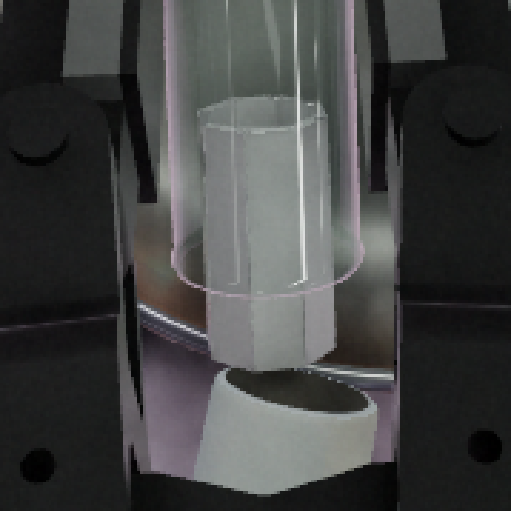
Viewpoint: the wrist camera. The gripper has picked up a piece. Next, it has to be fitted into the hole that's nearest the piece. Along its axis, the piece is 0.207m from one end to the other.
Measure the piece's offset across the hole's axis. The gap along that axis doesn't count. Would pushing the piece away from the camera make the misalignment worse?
Yes

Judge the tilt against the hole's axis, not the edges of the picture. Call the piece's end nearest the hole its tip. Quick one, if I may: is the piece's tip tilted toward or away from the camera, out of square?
Away

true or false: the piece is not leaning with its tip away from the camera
false

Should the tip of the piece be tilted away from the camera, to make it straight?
No

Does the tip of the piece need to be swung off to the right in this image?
No.

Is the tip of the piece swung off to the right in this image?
Yes.

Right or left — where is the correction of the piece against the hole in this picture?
Right
